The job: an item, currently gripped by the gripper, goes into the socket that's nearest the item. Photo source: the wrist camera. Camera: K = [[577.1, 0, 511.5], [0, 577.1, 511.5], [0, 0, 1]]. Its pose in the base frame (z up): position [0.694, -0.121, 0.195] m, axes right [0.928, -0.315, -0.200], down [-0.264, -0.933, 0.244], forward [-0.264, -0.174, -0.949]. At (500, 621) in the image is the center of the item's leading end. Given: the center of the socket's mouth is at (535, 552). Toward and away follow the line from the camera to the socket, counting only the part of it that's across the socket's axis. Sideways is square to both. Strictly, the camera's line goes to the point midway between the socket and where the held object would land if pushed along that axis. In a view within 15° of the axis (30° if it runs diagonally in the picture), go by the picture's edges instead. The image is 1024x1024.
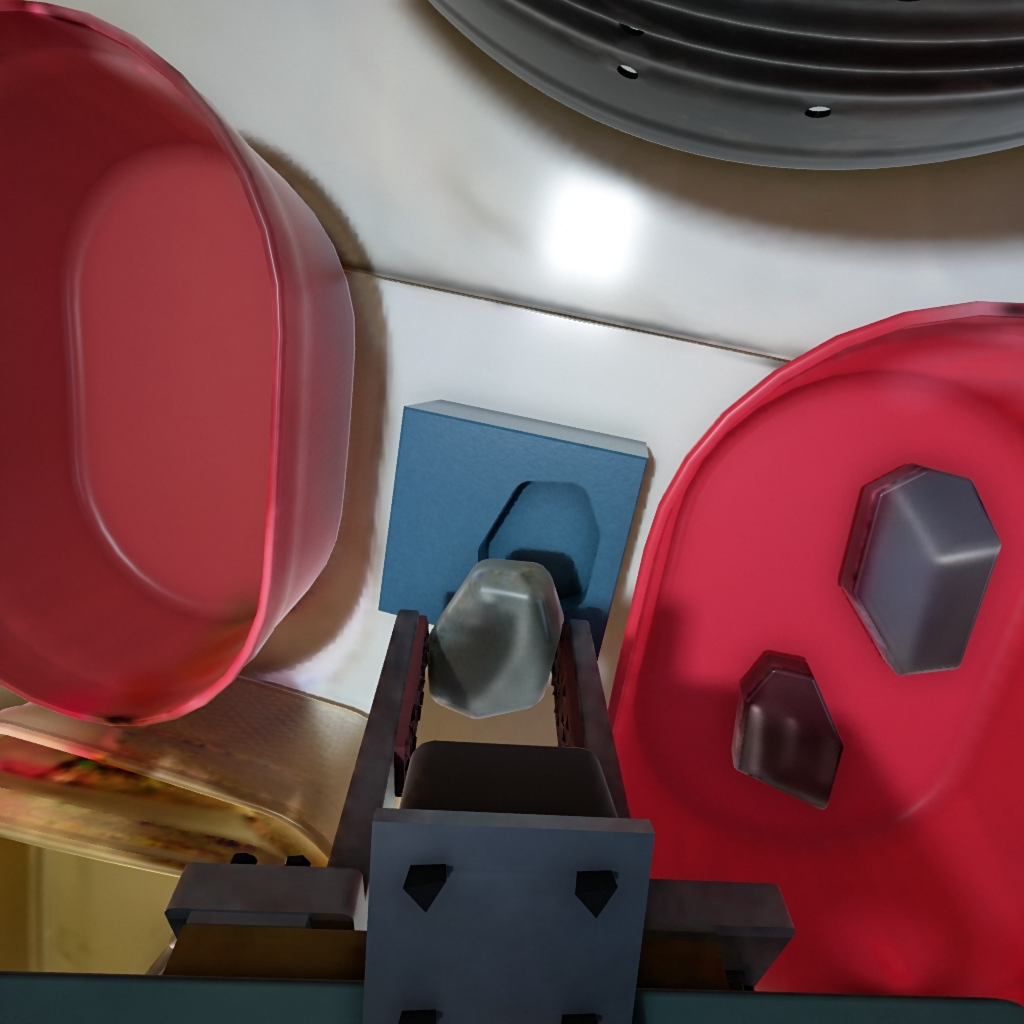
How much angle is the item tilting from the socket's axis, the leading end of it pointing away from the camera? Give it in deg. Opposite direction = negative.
-4
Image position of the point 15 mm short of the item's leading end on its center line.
(487, 651)
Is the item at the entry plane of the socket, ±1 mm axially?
no
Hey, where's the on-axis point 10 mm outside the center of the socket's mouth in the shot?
(530, 563)
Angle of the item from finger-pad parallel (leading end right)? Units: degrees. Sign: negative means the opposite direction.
13
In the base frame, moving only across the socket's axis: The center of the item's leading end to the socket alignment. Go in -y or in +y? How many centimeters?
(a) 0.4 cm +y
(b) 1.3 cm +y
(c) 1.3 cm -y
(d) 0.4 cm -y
b
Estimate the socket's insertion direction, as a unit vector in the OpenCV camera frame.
[0.20, -0.24, 0.95]
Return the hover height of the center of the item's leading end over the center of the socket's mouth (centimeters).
1.6 cm
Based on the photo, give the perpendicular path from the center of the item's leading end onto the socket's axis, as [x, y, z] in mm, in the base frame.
[12.1, 12.5, 0.0]
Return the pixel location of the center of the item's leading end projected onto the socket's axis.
(526, 570)
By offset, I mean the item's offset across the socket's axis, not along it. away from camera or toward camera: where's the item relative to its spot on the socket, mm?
away from camera, 17 mm
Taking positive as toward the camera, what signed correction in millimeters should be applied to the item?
+17 mm
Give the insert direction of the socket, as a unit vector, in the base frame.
[0.00, 0.00, -1.00]
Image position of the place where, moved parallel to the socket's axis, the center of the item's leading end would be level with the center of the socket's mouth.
(511, 599)
